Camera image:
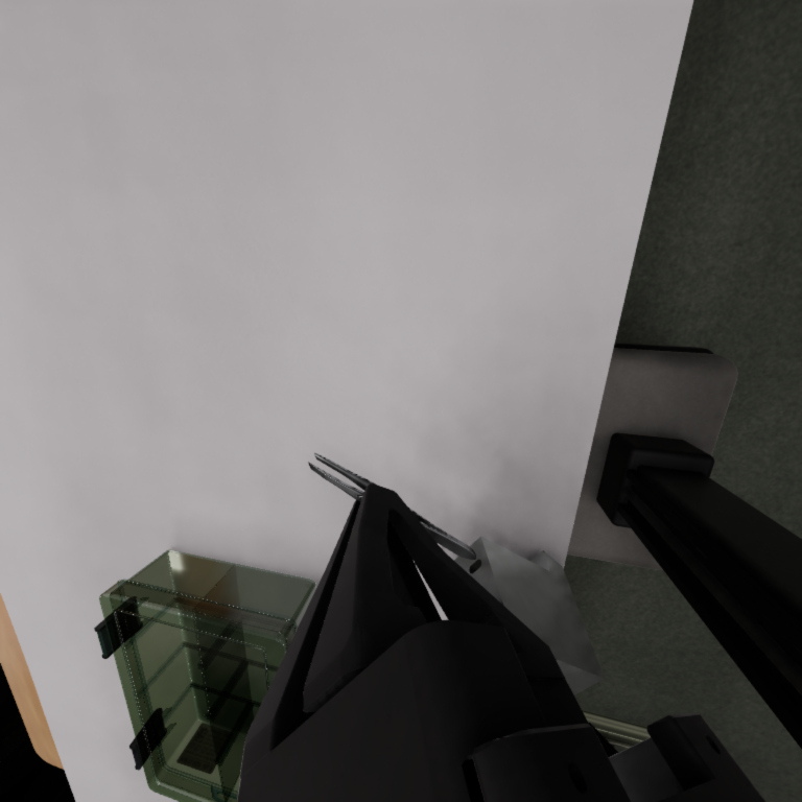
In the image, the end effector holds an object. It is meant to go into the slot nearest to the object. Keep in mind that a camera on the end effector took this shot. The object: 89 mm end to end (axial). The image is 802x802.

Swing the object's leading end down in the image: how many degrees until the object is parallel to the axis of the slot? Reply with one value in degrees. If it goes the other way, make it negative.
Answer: -4

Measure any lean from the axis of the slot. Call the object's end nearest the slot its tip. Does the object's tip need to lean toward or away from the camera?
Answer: It needs to lean away from the camera.

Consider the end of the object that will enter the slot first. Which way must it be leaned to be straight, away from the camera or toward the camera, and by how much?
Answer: Away from the camera, 6°
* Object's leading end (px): (475, 557)
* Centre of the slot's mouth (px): (475, 566)
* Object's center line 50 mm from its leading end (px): (386, 504)
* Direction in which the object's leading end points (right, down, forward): [0.82, 0.55, 0.16]
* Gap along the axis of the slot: 1.0 mm
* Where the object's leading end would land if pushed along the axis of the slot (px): (476, 558)
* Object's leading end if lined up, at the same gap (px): (473, 565)
